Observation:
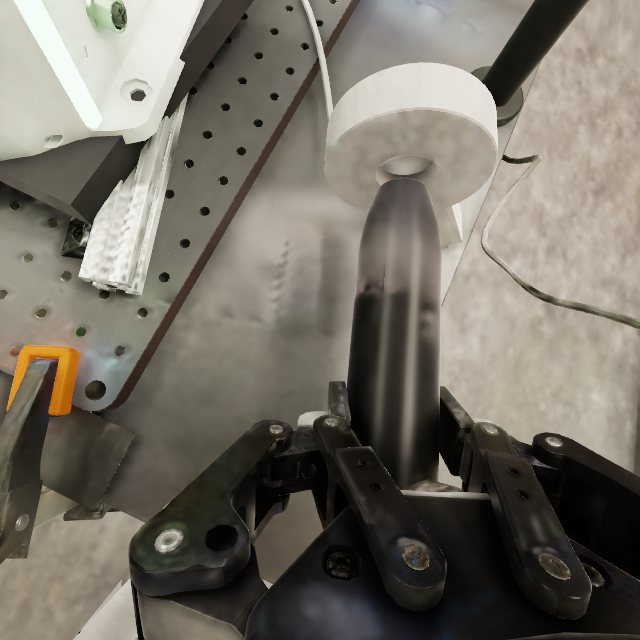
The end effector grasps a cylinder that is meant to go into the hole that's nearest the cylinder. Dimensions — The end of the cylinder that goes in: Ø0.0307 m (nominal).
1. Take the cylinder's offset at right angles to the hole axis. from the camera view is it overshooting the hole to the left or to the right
to the left
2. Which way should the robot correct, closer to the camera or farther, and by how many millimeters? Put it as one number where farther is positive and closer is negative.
+2.9 mm
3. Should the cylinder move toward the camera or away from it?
away
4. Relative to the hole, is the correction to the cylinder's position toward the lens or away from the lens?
Away from the lens
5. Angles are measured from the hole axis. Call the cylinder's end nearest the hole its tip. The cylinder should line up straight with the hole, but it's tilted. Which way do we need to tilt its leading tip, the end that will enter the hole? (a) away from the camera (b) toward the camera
b
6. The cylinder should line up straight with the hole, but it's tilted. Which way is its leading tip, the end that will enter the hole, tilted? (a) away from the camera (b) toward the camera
a
